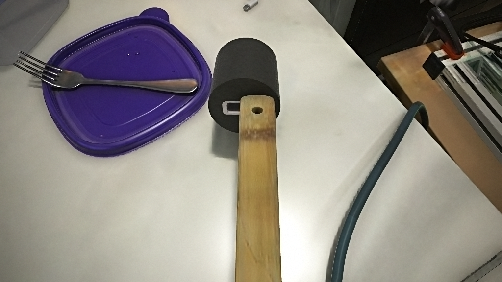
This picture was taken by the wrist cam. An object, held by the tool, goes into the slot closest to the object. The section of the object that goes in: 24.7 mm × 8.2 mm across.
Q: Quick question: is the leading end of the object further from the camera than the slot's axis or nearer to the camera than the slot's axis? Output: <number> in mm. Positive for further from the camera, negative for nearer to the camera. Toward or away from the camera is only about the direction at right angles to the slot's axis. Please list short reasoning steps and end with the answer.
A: Leading end at [257, 98], slot at [244, 108]
Gap along the axis ≈ 3.3 mm
Pushed straight in, it lands at [257, 95]
Its miss has a component of 12.9 px nearer to the camera
Scale that way ≈ 1.03 px/mm
Offset = 12.9 / 1.03 = 12.5 mm
So: -12.5
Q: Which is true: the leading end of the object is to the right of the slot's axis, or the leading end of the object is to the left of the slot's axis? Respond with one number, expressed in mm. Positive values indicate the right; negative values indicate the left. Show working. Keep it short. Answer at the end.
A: Leading end at [257, 98], slot at [244, 108]
Gap along the axis ≈ 3.3 mm
Pushed straight in, it lands at [257, 95]
Its miss has a component of 12.4 px to the right
Scale that way ≈ 1.3 px/mm
Offset = 12.4 / 1.3 = 9.5 mm
So: +9.5
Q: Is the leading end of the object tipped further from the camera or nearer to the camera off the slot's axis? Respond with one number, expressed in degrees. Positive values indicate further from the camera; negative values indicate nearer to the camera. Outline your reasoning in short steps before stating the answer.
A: Leading end at [257, 98]
50 mm back along its center line: [257, 145]
If it were straight, that would be at [256, 146]
The difference has a component of 1.0 px nearer to the camera
At about 1.09 px/mm, that's 1.0 / 1.09 = 0.9 mm
Its rear end leans asin(0.9 / 50) = 1° that way, so its leading end points further from the camera
So: +1
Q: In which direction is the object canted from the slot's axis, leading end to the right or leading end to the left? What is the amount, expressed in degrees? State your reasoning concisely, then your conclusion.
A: Leading end at [257, 98]
50 mm back along its center line: [257, 145]
If it were straight, that would be at [256, 146]
The difference has a component of 0.4 px to the right
At about 1.58 px/mm, that's 0.4 / 1.58 = 0.3 mm
Its rear end leans asin(0.3 / 50) = 0° that way
So: 0°
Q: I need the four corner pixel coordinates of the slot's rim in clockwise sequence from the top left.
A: [226, 102], [261, 102], [261, 113], [227, 113]
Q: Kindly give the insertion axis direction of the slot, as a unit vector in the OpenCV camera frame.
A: [0.02, -0.71, 0.70]
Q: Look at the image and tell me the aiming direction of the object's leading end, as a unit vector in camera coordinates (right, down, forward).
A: [0.01, -0.70, 0.71]
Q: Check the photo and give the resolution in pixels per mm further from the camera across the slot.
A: 1.0
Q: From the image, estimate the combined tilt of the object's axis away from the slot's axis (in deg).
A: 1°
